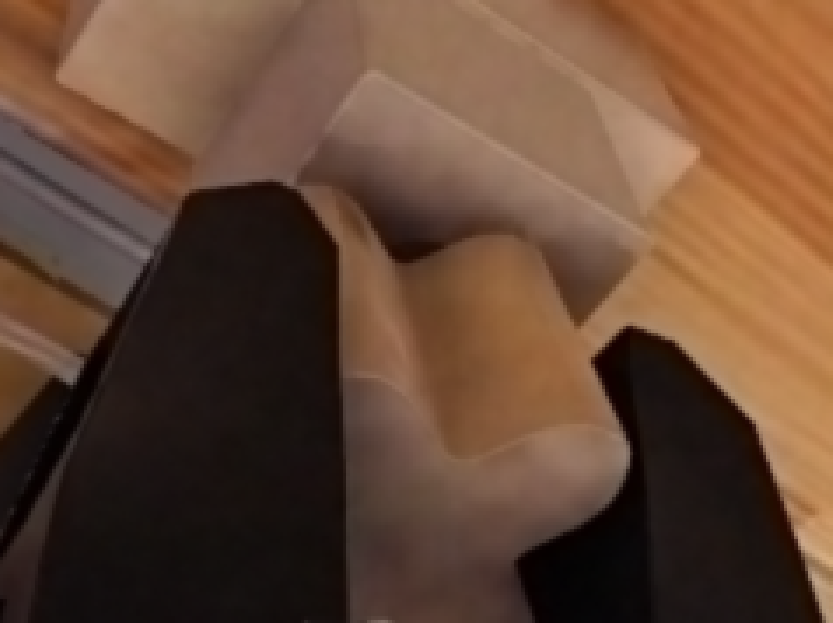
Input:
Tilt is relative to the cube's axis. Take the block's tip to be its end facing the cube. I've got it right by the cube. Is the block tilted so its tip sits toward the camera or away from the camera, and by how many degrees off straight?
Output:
Tip away from the camera, 3°
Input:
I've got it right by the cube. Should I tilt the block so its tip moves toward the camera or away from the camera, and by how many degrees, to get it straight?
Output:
Tip toward the camera, 3°
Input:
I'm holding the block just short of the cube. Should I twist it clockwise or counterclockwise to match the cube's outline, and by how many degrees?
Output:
Clockwise, 14 degrees.
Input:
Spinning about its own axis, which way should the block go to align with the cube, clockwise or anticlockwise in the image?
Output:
It should go clockwise.
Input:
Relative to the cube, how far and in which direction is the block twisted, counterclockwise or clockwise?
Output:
It's twisted 14° counterclockwise.
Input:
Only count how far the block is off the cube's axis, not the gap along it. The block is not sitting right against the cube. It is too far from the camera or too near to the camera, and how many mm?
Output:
Too far from the camera, by 1.2 mm.
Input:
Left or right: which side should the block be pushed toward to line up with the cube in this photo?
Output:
right
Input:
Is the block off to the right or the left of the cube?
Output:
It's off to the left.
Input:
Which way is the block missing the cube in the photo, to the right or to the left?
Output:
It's missing it to the left.
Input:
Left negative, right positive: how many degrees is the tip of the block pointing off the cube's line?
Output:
-3°
